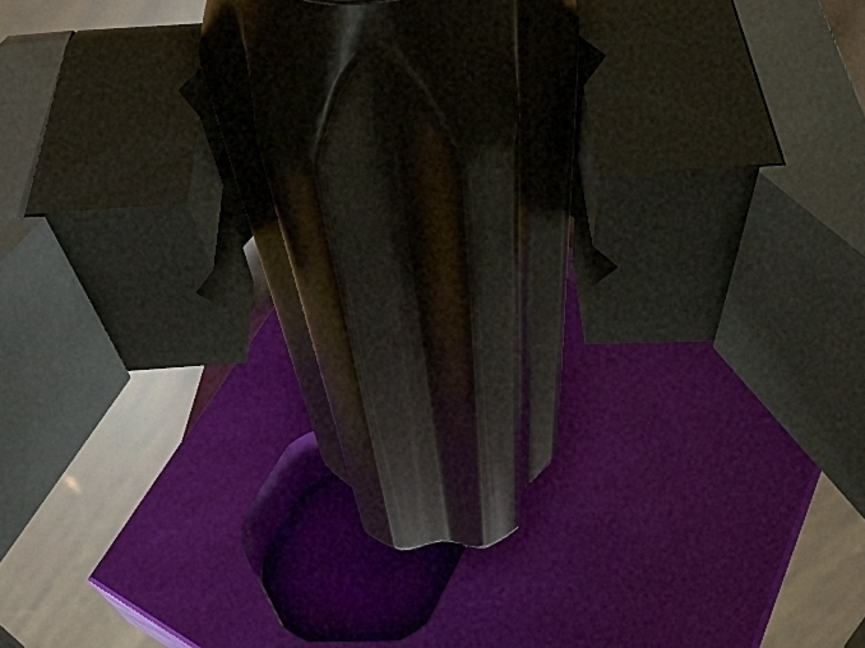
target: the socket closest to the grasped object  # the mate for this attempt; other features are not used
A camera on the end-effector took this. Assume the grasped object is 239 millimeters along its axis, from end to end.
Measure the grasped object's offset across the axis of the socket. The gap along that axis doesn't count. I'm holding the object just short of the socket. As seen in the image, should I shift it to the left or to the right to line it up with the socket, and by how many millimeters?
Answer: To the left, 10 mm

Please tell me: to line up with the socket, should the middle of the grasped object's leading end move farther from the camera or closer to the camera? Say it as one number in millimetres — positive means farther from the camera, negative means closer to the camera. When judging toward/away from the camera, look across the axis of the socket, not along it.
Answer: -3

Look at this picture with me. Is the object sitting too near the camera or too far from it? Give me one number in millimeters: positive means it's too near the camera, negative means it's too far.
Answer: -3 mm

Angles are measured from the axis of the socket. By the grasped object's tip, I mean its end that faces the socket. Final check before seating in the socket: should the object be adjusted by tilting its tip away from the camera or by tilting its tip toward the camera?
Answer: It should be adjusted by tilting its tip 3° away from the camera.
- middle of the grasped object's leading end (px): [440, 459]
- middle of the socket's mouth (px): [353, 529]
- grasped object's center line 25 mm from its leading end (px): [423, 326]
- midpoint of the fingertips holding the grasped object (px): [396, 59]
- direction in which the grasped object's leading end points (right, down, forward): [0.13, 0.65, 0.75]
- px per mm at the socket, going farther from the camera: 9.6
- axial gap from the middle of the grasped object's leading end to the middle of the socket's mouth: 7 mm
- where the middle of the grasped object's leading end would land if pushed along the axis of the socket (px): [442, 483]
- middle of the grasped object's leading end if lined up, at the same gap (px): [347, 507]
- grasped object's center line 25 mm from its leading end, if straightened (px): [428, 342]
